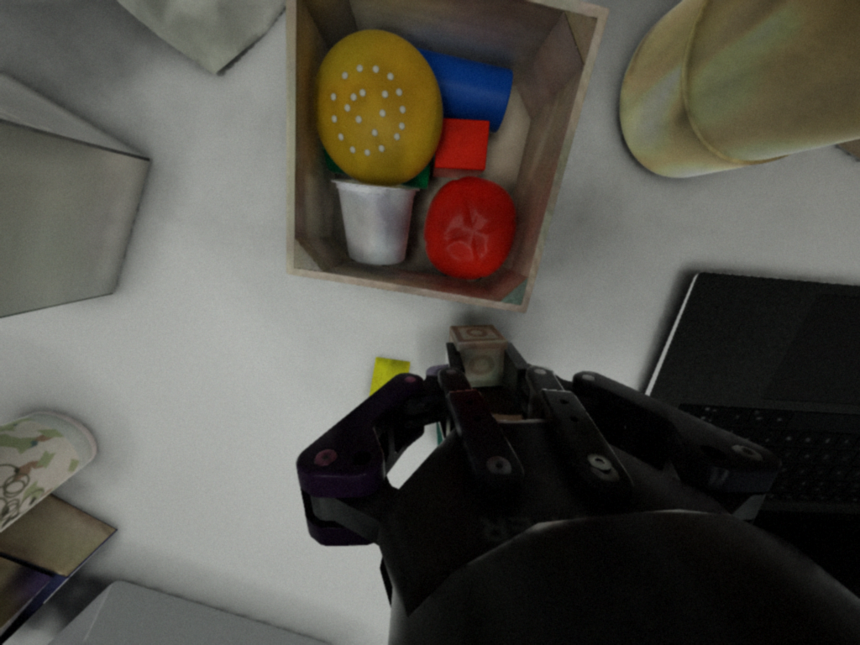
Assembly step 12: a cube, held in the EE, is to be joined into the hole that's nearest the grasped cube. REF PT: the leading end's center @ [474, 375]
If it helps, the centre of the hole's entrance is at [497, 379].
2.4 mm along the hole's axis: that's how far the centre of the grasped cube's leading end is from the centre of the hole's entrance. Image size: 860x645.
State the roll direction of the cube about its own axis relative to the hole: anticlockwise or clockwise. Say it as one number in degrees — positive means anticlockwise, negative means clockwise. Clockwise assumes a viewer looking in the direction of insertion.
+5

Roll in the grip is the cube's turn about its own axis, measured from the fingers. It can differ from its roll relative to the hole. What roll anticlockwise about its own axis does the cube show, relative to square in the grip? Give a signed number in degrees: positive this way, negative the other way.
+5

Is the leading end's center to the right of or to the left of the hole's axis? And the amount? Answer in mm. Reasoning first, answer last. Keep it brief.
Leading end at [474, 375], hole at [497, 379]
Gap along the axis ≈ 2.4 mm
Pushed straight in, it lands at [474, 378]
Its miss has a component of 23.1 px to the left
Scale that way ≈ 1.6 px/mm
Offset = 23.1 / 1.6 = 14.4 mm
Final answer: Left, 14.4 mm

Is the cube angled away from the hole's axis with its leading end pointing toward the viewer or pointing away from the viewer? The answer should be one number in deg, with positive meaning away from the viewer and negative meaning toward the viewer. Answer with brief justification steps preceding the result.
If it were straight, the cube would be seen about 61° from end-on
It's seen about 61° from end-on
Its rear end leans 61 - 61 = 0°
Final answer: 0
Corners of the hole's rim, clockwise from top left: [470, 367], [514, 367], [529, 392], [477, 392]
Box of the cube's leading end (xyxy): [448, 363, 504, 388]
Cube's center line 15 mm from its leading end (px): [475, 353]
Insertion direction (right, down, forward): [0.00, 0.95, 0.32]
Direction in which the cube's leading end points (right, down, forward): [0.01, 0.95, 0.32]
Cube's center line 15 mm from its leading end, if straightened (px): [475, 353]
